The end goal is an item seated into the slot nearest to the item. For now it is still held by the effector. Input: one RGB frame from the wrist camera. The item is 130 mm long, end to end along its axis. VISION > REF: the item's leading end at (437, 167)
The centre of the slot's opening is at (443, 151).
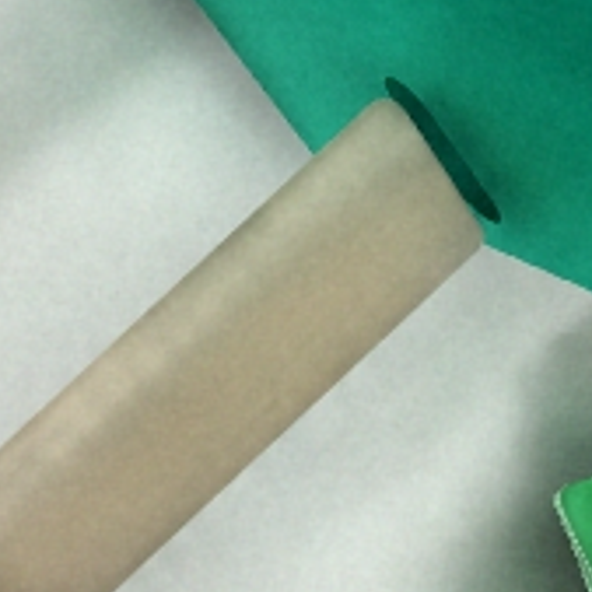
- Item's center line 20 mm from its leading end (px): (236, 357)
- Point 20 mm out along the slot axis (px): (244, 333)
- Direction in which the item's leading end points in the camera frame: [0.73, -0.68, 0.12]
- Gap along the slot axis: 0.0021 m
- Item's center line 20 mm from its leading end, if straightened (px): (231, 356)
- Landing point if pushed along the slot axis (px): (459, 147)
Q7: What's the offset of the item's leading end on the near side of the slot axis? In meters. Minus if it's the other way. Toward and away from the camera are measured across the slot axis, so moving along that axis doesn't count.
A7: 0.0038
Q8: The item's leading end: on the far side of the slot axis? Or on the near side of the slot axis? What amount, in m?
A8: Near side, 0.0038 m
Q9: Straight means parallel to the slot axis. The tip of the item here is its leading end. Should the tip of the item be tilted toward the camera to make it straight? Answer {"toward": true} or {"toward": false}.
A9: {"toward": true}
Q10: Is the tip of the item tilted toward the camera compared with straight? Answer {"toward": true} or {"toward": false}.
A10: {"toward": false}
